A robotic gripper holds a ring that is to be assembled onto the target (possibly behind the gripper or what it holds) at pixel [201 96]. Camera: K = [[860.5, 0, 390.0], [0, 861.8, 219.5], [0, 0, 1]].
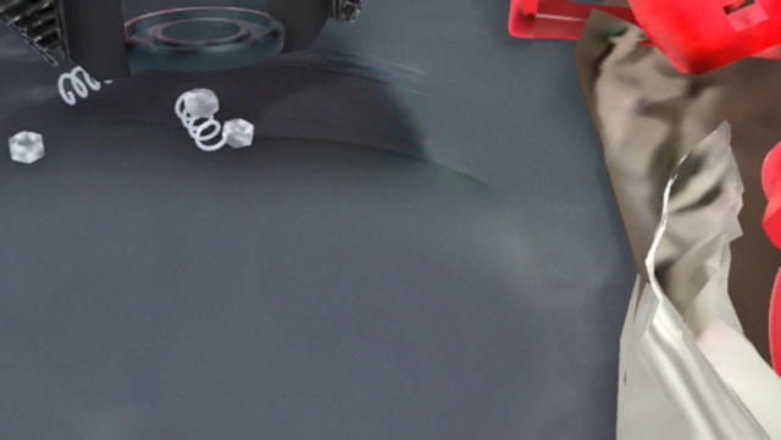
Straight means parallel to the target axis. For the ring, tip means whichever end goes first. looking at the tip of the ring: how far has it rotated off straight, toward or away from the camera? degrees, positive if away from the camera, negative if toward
-19°

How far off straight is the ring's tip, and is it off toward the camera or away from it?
19°, toward the camera

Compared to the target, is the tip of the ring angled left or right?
Right.

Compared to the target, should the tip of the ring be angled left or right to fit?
Left.

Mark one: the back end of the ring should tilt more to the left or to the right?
right
